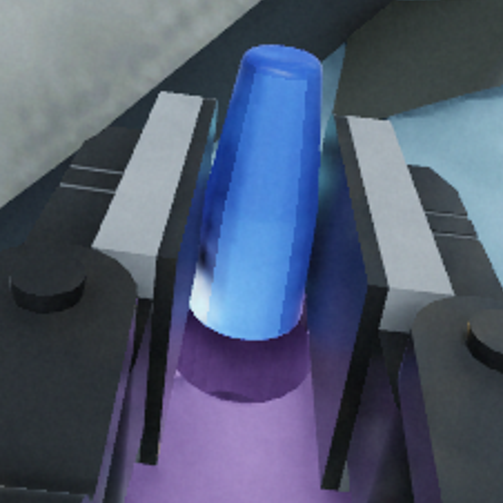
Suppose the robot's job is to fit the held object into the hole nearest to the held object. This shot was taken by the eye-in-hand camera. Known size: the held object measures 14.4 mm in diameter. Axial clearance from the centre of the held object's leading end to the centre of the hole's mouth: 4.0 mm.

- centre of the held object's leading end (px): (244, 306)
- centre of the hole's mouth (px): (240, 343)
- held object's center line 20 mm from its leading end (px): (266, 165)
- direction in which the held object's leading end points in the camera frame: [-0.12, 0.90, 0.41]
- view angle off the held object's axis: 55 degrees
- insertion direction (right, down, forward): [-0.12, 0.83, 0.54]
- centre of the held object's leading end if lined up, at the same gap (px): (244, 321)
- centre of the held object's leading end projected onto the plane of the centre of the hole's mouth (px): (240, 328)
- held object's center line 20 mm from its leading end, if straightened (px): (267, 178)

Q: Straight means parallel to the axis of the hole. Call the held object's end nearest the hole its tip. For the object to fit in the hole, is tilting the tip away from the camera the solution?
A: Yes

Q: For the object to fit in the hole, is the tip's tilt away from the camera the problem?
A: No

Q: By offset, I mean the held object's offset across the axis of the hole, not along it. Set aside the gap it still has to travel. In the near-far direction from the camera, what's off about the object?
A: It's too far from the camera.

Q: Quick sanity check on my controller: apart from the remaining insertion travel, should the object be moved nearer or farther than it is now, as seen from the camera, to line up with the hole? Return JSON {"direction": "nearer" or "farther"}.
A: {"direction": "nearer"}
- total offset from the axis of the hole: 3 mm
